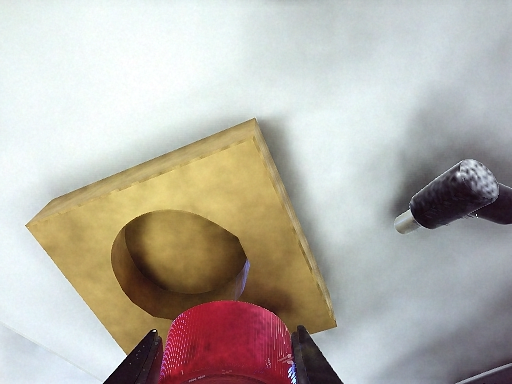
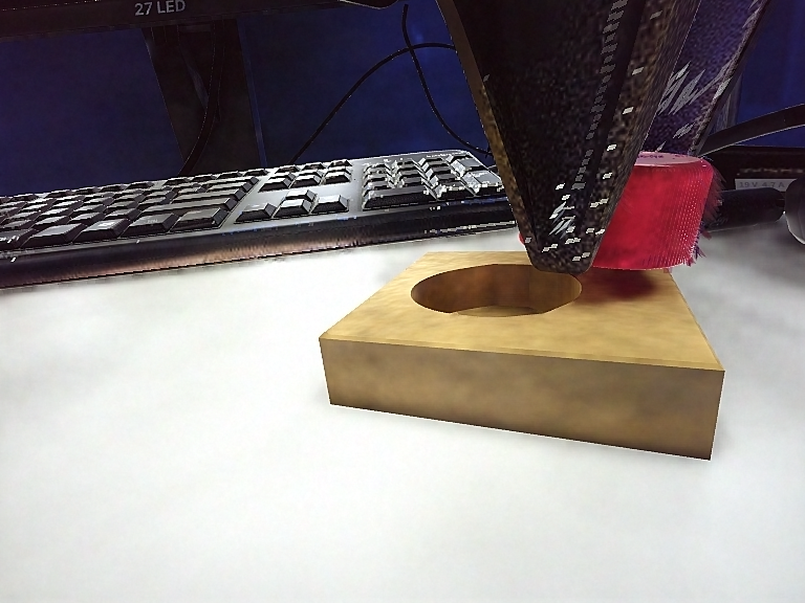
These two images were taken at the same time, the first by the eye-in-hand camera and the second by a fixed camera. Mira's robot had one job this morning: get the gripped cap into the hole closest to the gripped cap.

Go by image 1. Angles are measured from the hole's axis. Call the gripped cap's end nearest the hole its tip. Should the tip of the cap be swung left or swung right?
It should be swung right.
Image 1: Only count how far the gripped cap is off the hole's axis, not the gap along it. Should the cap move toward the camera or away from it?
toward
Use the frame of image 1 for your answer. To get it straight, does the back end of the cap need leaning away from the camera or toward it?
Toward the camera
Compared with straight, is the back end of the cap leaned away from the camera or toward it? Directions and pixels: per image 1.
Away from the camera
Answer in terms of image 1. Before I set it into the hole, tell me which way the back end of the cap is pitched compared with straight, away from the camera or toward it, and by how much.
Away from the camera by 7.0°
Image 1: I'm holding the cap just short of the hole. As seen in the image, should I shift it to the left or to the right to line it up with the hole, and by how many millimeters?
To the left, 17 mm
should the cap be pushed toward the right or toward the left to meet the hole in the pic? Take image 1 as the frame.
toward the left
